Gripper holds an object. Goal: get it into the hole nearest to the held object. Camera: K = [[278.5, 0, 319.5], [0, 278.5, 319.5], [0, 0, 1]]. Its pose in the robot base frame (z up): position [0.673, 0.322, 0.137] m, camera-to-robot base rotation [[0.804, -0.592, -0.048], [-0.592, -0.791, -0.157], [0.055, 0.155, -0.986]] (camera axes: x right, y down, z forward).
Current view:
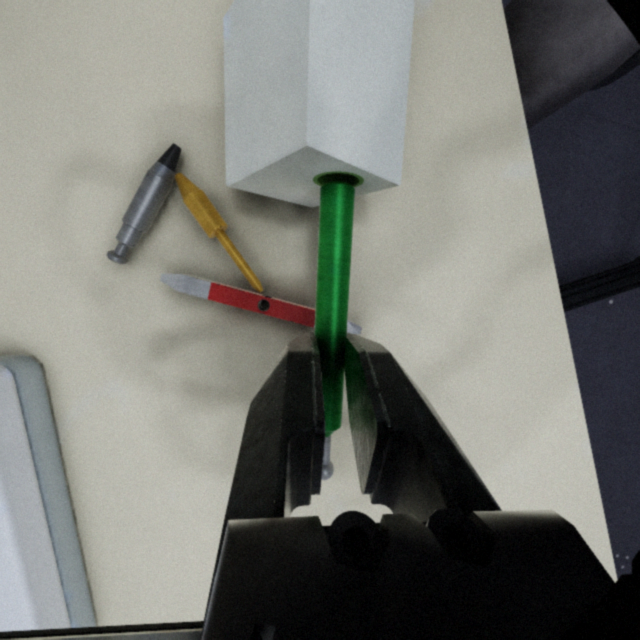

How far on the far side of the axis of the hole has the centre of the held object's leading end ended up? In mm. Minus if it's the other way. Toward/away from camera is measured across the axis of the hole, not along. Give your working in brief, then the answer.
Leading end at (337, 186), hole at (338, 180)
Gap along the axis ≈ 1.0 mm
Pushed straight in, it lands at (337, 183)
Its miss has a component of 2.6 px away from the camera
Scale that way ≈ 0.99 px/mm
Offset = 2.6 / 0.99 = 2.6 mm
Final answer: 2.6

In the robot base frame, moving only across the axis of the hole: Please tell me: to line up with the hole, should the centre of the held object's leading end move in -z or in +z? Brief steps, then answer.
Move right ≈ 0.1 mm, along [0.78, -0.62, 0.10]
Move away from the camera ≈ -2.6 mm, along [0.08, -0.07, -0.99]
z: 0.1 × 0.1 + -2.6 × -0.99 = 2.6 mm
Final answer: +z

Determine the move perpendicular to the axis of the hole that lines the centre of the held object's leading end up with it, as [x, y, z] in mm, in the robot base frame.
[-0.1, 0.1, 2.6]

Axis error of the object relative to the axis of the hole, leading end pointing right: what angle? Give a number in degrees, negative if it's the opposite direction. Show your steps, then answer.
Leading end at (337, 186)
50 mm back along its center line: (330, 329)
If it were straight, that would be at (331, 329)
The difference has a component of 0.9 px left
At about 2.7 px/mm, that's 0.9 / 2.7 = 0.3 mm
Its rear end leans asin(0.3 / 50) = 0° that way
Final answer: 0

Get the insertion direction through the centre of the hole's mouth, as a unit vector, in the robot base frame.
[0.62, 0.78, 0.00]
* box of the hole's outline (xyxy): [317, 173, 359, 187]
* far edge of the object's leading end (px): (337, 192)
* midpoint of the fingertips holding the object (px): (328, 337)
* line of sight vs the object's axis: 72 deg
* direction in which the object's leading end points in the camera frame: [0.04, -0.99, -0.14]
